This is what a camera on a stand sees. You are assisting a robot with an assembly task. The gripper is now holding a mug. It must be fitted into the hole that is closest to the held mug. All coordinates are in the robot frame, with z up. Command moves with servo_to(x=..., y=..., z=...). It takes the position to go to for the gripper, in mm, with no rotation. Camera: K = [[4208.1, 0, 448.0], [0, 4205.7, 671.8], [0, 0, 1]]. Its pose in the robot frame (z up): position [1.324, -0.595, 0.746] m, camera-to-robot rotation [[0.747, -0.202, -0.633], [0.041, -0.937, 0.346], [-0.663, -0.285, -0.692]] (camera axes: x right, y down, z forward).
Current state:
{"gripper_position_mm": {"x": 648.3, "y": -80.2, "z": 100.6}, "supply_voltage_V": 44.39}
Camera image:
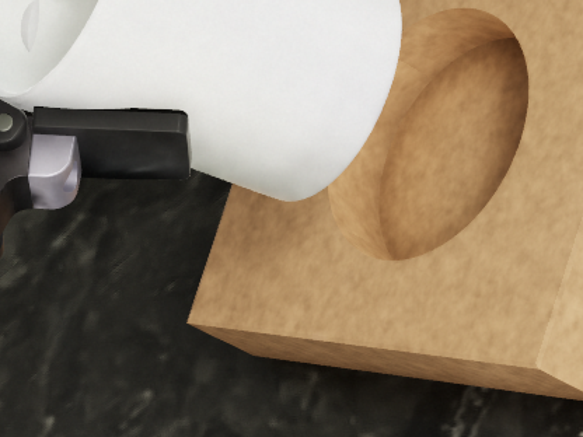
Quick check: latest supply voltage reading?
44.39 V
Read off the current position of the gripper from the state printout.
{"x": 648.3, "y": -80.2, "z": 100.6}
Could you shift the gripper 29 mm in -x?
servo_to(x=619.3, y=-80.2, z=100.6)
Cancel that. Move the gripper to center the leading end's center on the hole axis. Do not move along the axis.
servo_to(x=648.5, y=-79.0, z=100.6)
